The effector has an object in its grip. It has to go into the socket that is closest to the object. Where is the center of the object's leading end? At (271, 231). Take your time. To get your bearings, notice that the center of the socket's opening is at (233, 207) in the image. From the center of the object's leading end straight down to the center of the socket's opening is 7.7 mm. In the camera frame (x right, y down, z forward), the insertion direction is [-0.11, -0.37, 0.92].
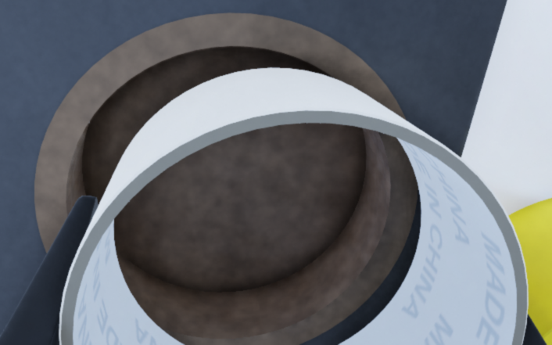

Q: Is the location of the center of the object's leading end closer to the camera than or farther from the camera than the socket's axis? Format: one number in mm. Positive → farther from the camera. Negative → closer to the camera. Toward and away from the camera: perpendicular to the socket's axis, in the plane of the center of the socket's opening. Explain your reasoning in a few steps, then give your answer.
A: Leading end at (271, 231), socket at (233, 207)
Gap along the axis ≈ 7.7 mm
Pushed straight in, it lands at (267, 216)
Its miss has a component of 16.0 px farther from the camera
Scale that way ≈ 3.45 px/mm
Offset = 16.0 / 3.45 = 4.6 mm
Answer: 4.6
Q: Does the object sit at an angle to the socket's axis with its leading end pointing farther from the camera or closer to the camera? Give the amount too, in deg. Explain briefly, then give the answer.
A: Leading end at (271, 231)
30 mm back along its center line: (289, 294)
If it were straight, that would be at (291, 306)
The difference has a component of 11.8 px closer to the camera
At about 4.18 px/mm, that's 11.8 / 4.18 = 2.8 mm
Its back end leans asin(2.8 / 30) = 5° that way, so its leading end points farther from the camera
Answer: farther, 5°
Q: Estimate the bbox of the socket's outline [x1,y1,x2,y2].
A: [66, 46, 390, 338]
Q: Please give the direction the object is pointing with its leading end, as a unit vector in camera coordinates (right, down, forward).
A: [-0.10, -0.28, 0.95]
